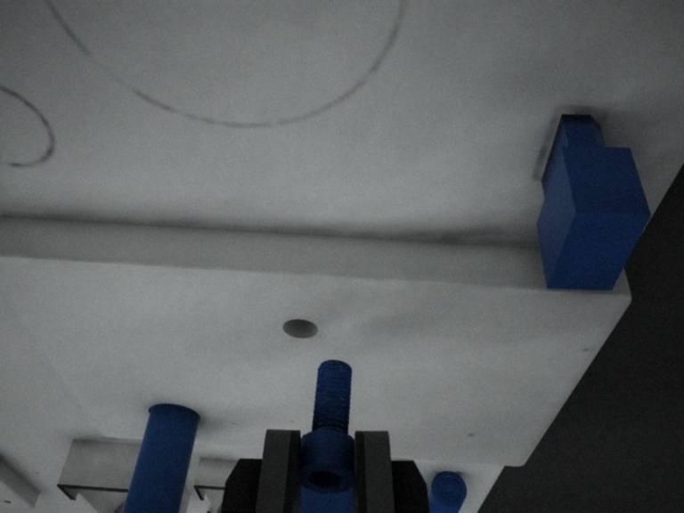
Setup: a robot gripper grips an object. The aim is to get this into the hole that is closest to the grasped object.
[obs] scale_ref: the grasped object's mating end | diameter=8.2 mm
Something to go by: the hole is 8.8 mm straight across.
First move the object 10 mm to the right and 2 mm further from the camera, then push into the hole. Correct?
No. That move goes the wrong way. Swing the object's rear end 10° further from the camera, pivoting on its leading end. Move the object 10 mm to the left and 2 mm further from the camera. Then guide it straight in.

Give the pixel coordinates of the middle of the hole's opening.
[300, 329]

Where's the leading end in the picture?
[335, 368]

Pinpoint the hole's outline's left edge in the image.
[282, 327]

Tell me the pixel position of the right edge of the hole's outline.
[318, 331]

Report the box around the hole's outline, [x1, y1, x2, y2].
[282, 319, 317, 338]

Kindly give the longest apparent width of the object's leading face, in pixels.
34

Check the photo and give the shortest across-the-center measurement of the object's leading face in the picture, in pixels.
21

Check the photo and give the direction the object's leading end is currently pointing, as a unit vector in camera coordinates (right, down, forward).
[0.06, -0.67, 0.74]

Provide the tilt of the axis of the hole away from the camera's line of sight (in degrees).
59

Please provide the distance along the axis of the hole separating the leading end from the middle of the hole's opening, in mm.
11

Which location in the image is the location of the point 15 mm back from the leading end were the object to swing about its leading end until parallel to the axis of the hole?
[330, 427]

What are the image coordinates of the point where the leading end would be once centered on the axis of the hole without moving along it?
[295, 368]

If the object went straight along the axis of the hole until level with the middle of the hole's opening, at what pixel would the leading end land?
[338, 328]
